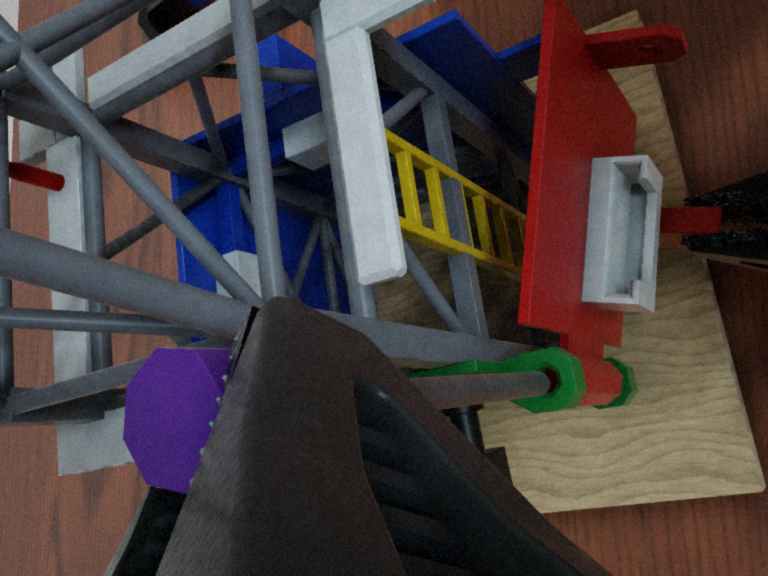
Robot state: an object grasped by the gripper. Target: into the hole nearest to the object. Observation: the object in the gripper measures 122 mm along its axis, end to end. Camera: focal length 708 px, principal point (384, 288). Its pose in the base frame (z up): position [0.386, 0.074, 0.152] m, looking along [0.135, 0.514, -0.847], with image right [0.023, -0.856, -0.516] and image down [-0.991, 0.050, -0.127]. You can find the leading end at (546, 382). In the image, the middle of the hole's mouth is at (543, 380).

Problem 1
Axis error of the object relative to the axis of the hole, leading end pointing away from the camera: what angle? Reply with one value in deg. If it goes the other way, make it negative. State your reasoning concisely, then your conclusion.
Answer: If it were straight, the object would be seen about 18° from end-on
It's seen about 19° from end-on
Its tail end leans 19 - 18 = 1° further from the camera, so its leading end points nearer to the camera
Final answer: -1
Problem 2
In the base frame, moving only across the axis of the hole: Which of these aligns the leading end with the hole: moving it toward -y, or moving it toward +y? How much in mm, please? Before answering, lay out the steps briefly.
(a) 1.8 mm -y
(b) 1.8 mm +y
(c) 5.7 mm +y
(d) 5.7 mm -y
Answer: Move toward the bottom of the picture ≈ -0.6 mm, along [-1.00, 0.03, 0.00]
Move further from the camera ≈ 1.8 mm, along [0.03, 1.00, 0.00]
y: -0.6 × 0.03 + 1.8 × 1.0 = 1.8 mm
Final answer: b
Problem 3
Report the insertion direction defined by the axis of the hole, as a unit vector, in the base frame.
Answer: [0.00, 0.00, -1.00]
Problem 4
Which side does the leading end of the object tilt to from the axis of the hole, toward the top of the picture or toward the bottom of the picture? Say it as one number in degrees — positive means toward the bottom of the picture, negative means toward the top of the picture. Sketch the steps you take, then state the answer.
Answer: Leading end at (546, 382)
50 mm back along its center line: (460, 390)
If it were straight, that would be at (462, 379)
The difference has a component of 11.8 px toward the bottom of the picture
At about 5.23 px/mm, that's 11.8 / 5.23 = 2.3 mm
Its tail end leans asin(2.3 / 50) = 3° that way, so its leading end points toward the top of the picture
Final answer: -3
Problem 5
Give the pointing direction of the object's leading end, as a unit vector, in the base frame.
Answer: [0.05, -0.01, -1.00]
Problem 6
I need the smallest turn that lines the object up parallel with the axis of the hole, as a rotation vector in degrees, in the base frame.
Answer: [0, 3, 0]
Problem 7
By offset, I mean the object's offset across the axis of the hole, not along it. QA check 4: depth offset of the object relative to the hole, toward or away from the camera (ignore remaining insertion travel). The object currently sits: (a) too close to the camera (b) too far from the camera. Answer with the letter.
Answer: a
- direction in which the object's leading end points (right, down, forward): [0.52, 0.08, 0.85]
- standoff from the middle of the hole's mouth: 3.0 mm
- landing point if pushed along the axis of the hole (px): (549, 382)
